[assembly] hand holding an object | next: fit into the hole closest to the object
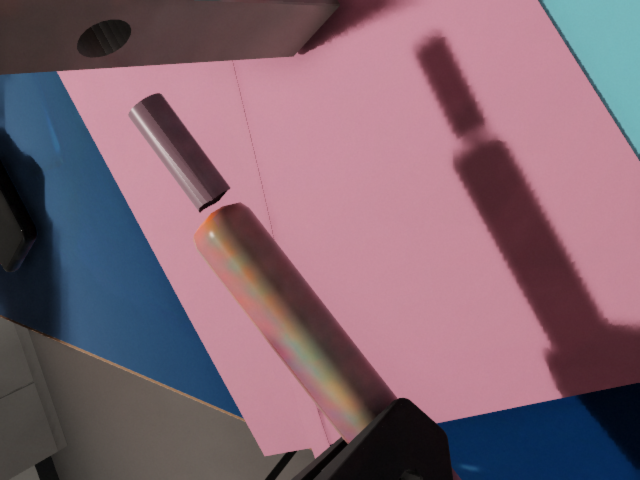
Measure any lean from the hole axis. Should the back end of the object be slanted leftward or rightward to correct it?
It should be slanted leftward.
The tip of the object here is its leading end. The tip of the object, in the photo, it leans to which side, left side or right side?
left
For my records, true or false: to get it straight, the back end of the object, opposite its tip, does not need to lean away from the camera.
True
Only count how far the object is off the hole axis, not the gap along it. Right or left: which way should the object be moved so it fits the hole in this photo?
left
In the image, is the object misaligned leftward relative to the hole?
No
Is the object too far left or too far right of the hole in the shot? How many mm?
Right, 0.7 mm
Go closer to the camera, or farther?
Closer.
